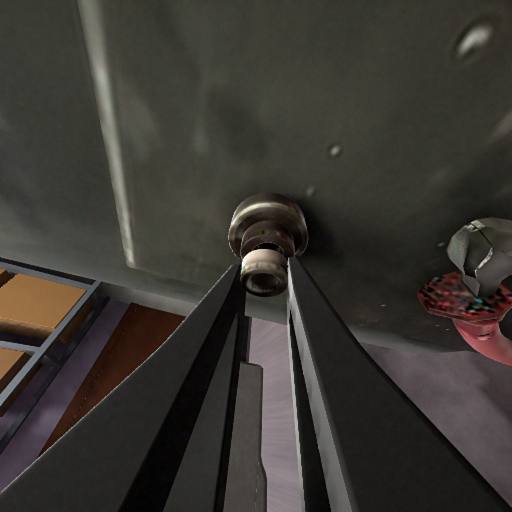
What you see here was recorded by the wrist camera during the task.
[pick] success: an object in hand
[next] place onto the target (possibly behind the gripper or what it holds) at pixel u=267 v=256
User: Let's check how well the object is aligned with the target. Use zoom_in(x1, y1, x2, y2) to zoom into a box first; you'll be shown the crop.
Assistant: zoom_in(230, 190, 330, 290)
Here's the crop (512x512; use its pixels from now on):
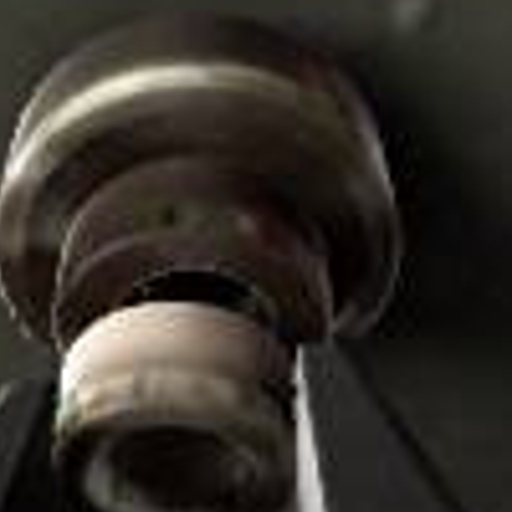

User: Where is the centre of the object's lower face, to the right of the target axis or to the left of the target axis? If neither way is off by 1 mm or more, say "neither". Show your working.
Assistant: Leading end at [180, 379], target at [191, 340]
Gap along the axis ≈ 0.9 mm
Pushed straight on, it lands at [181, 369]
Its miss has a component of 9.8 px to the left
Scale that way ≈ 14.66 px/mm
Offset = 9.8 / 14.66 = 0.7 mm
Final answer: neither

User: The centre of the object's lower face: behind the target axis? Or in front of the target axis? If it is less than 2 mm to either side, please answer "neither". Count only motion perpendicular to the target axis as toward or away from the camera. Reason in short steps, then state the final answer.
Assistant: Leading end at [180, 379], target at [191, 340]
Gap along the axis ≈ 0.9 mm
Pushed straight on, it lands at [181, 369]
Its miss has a component of 29.8 px away from the viewer
Scale that way ≈ 10.18 px/mm
Offset = 29.8 / 10.18 = 2.9 mm
Final answer: behind

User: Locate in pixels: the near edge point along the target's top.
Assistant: [194, 227]

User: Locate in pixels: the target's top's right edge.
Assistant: [335, 343]

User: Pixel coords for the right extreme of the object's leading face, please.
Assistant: [298, 384]

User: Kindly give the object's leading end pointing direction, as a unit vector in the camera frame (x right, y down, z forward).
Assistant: [0.07, -0.70, 0.71]

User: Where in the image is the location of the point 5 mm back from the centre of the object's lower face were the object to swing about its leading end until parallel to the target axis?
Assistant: [179, 436]
